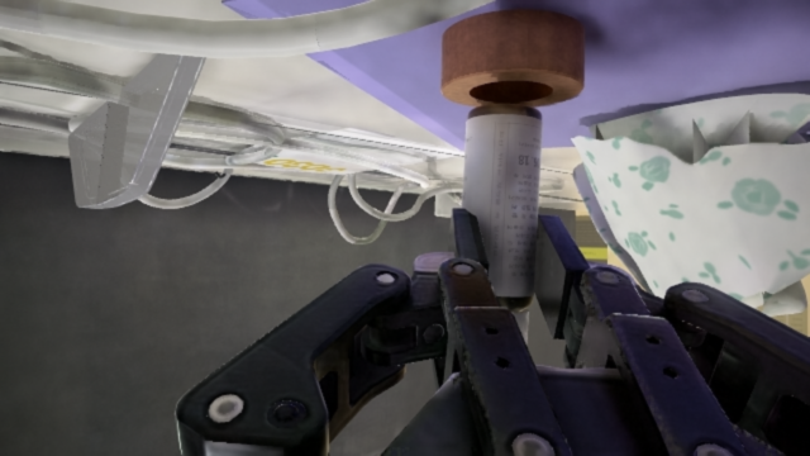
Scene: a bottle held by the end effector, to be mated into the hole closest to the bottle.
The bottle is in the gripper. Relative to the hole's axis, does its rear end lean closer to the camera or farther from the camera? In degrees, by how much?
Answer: Closer, 0.4 degrees

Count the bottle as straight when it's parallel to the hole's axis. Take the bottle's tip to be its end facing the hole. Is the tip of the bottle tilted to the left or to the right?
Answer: The tip is tilted to the right.

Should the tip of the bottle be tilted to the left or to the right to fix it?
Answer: The tip should be tilted to the left.

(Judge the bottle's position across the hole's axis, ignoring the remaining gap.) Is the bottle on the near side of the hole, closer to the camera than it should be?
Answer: No

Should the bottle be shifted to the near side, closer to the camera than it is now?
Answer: Yes

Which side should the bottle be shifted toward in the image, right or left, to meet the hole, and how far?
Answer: Right, 2 mm

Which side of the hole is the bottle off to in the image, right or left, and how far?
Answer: Left, 2 mm
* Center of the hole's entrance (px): [510, 92]
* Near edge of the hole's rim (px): [511, 80]
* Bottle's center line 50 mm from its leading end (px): [496, 267]
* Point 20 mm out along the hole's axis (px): [509, 157]
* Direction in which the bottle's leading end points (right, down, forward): [0.05, -1.00, 0.01]
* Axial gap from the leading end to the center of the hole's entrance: 4 mm
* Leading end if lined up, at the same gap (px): [510, 106]
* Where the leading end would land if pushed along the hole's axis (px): [504, 98]
